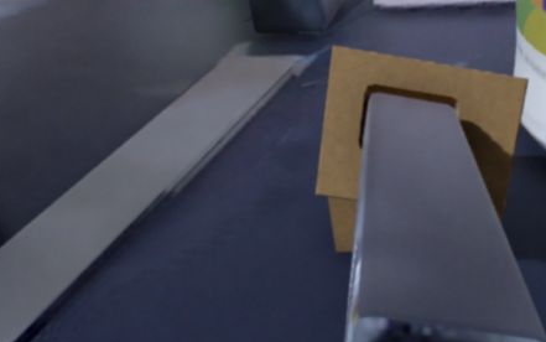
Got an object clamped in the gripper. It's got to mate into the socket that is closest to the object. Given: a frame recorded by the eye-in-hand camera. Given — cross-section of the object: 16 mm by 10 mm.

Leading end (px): (408, 125)

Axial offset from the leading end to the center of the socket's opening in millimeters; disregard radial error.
Unclear when looking along the axis: probably 0 to 7 mm. A look from the side would help.

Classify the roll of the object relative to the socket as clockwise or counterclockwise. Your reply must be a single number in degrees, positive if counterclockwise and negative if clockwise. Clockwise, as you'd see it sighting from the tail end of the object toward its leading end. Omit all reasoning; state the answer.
-1
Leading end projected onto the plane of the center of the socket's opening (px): (406, 125)

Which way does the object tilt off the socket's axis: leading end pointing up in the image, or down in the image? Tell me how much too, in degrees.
Up, 13°
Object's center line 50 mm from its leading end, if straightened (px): (432, 116)

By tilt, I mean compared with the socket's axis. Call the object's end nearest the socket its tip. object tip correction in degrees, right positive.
-2

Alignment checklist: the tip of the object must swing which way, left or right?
left
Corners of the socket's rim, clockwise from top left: (365, 82), (461, 98), (450, 165), (356, 150)
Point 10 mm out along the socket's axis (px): (412, 123)
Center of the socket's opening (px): (408, 124)
